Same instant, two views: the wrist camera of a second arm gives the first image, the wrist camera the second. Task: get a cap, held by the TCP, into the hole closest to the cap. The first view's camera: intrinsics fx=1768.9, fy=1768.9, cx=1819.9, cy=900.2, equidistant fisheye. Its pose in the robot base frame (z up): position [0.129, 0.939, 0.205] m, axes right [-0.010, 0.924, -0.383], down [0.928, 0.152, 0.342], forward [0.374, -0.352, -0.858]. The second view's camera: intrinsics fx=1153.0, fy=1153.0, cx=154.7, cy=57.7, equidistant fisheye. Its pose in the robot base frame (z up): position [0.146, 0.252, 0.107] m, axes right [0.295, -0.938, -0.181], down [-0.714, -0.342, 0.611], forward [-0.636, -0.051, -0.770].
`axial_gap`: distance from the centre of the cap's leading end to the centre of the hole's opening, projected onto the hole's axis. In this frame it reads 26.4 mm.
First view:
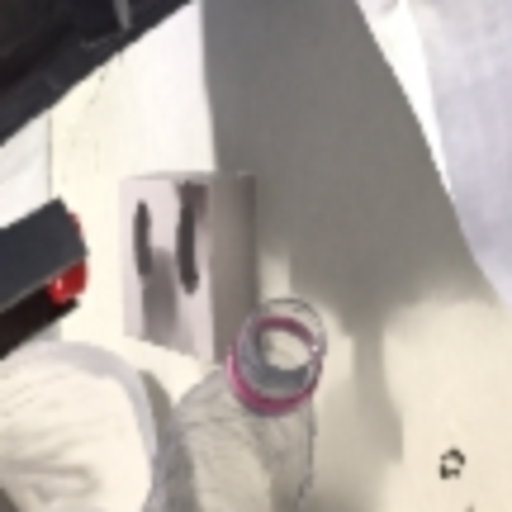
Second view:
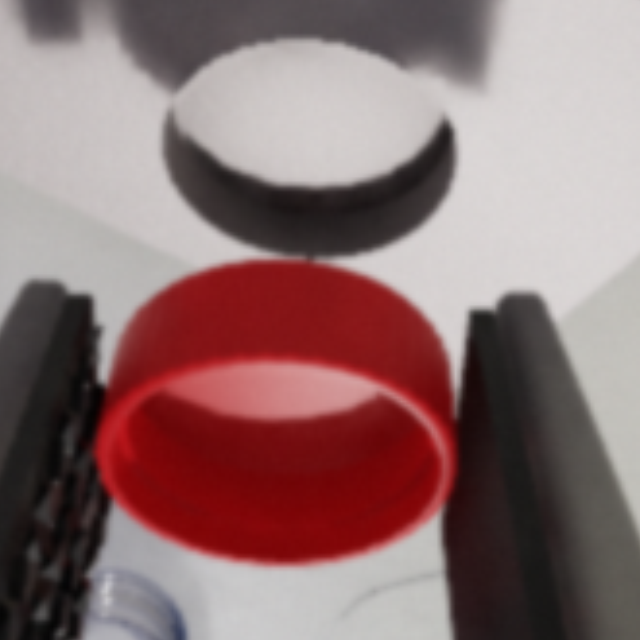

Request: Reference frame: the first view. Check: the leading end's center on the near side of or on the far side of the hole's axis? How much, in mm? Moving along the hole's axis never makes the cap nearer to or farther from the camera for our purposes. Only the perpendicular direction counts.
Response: far side, 1 mm

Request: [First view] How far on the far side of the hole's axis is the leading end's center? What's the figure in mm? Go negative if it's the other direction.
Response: 1

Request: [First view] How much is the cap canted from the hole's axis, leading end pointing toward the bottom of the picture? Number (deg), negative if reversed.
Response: -5.5

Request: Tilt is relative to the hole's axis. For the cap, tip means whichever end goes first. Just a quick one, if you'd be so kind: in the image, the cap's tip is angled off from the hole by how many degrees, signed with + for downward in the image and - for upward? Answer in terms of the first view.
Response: -5.5°

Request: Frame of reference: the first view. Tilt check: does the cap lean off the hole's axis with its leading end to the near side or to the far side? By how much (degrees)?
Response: near side, 1.0 degrees

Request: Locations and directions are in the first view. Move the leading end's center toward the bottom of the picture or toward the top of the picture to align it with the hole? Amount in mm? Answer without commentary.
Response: down, 2 mm

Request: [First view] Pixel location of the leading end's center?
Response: (79, 251)

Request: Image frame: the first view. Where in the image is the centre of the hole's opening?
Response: (143, 243)

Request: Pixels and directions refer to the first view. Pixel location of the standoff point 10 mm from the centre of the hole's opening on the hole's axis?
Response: (119, 248)

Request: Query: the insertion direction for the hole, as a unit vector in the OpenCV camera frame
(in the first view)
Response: [0.38, -0.34, 0.86]

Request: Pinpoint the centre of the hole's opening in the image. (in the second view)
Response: (307, 158)

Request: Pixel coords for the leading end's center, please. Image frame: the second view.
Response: (282, 373)

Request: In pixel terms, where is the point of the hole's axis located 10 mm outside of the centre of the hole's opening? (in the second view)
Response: (299, 227)

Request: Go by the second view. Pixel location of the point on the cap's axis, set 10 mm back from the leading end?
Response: (275, 461)

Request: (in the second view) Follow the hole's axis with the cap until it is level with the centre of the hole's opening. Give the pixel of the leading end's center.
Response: (308, 172)

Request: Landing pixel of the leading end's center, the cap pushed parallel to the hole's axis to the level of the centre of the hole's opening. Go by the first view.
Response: (142, 238)

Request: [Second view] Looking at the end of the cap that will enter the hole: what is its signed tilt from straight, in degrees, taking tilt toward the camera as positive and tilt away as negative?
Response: -4.8°

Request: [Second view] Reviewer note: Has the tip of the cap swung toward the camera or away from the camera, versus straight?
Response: The tip has swung 4.8° away from the camera.
